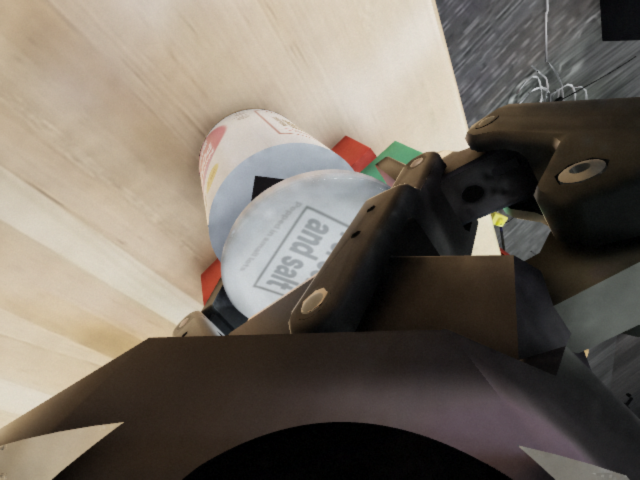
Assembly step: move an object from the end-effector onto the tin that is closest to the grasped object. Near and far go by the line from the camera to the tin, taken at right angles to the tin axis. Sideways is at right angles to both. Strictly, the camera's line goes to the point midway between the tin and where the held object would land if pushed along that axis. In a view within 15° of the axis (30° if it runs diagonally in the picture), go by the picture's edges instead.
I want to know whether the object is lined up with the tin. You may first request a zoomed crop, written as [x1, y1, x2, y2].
[100, 70, 450, 420]
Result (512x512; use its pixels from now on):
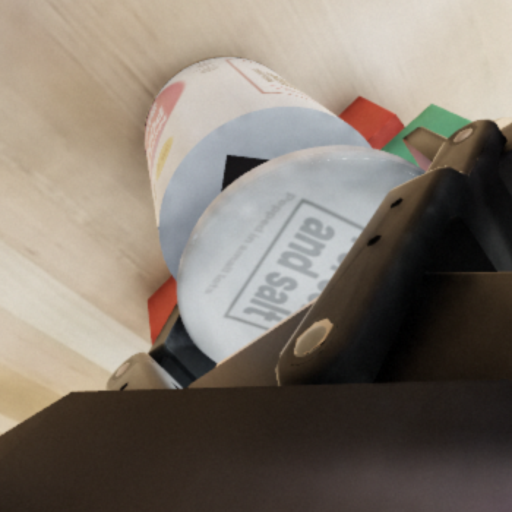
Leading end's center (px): (327, 277)
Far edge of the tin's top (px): (331, 297)
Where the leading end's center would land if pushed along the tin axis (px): (297, 233)
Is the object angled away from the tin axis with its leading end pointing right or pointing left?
Right
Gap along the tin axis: 27.1 mm
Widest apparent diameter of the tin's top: 237 px
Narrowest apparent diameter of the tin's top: 203 px
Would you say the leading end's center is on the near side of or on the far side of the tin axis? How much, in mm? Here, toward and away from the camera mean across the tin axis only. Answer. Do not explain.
Far side, 5.7 mm
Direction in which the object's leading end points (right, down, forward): [-0.18, -0.55, 0.81]
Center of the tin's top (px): (282, 225)
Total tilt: 11°
